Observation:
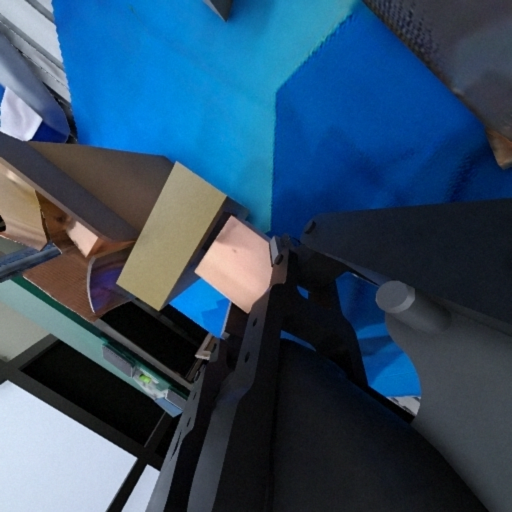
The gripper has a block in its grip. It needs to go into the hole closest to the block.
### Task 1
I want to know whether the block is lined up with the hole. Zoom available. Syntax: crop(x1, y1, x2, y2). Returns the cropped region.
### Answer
crop(130, 150, 310, 330)
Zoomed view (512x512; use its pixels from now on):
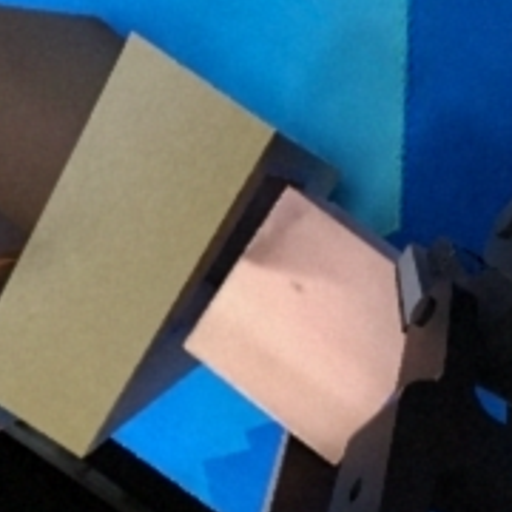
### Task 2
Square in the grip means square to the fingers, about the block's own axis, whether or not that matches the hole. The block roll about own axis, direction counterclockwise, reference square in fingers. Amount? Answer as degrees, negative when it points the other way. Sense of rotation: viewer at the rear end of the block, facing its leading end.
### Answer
-10
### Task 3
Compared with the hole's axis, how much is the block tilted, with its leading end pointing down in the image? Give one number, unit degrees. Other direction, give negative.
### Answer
-3
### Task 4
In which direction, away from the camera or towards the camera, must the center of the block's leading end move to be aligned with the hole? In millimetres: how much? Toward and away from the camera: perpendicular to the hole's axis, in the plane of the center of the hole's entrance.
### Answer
Can't tell exactly from this view: somewhere between 1.0 mm towards and 17.0 mm away. A closer look or another angle would help.
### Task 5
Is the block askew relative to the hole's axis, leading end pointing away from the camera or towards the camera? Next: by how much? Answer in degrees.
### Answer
away, 5°
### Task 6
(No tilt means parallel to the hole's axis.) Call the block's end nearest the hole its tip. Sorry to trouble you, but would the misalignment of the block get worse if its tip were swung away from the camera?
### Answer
Yes
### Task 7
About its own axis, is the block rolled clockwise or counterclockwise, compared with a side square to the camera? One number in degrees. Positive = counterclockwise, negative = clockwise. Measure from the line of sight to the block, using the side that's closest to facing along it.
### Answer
14
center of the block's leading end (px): [268, 264]
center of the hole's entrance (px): [246, 249]
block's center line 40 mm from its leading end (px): [377, 347]
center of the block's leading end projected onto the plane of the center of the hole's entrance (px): [239, 245]
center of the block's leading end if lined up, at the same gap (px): [273, 267]
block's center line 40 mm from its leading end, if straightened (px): [381, 341]
